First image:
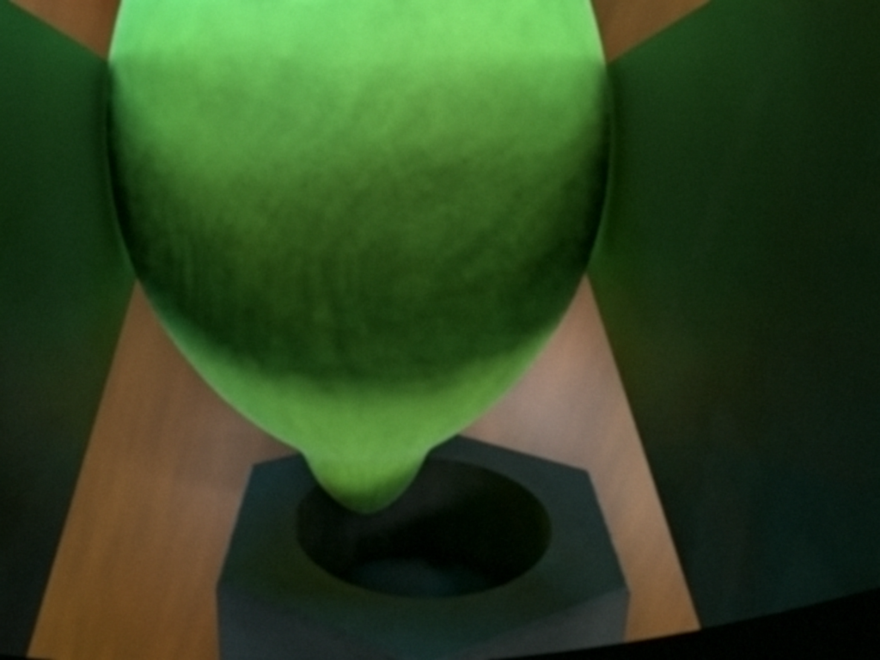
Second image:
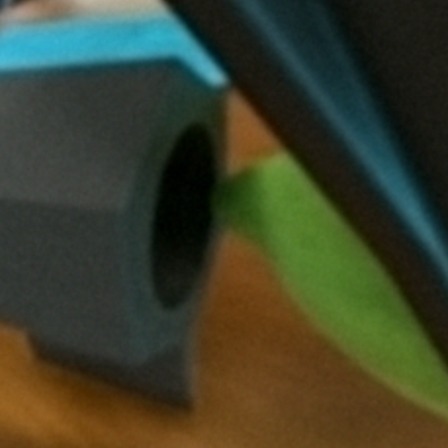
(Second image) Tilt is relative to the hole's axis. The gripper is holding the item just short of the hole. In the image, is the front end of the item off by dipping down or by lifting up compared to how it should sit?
up
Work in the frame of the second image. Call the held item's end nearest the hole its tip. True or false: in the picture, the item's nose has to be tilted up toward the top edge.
False
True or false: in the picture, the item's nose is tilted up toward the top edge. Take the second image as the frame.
True
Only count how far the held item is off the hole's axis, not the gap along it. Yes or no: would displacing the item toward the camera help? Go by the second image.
Yes
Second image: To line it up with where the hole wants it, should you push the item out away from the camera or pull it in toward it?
Pull in
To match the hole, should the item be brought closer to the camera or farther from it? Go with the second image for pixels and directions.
Closer
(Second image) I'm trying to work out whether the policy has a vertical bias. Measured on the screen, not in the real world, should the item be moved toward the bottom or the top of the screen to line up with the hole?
Bottom
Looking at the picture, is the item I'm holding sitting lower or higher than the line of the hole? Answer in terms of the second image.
higher
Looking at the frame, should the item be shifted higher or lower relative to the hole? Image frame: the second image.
Lower
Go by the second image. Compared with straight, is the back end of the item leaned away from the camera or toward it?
Away from the camera
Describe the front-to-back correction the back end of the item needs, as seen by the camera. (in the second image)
Leaning toward the camera
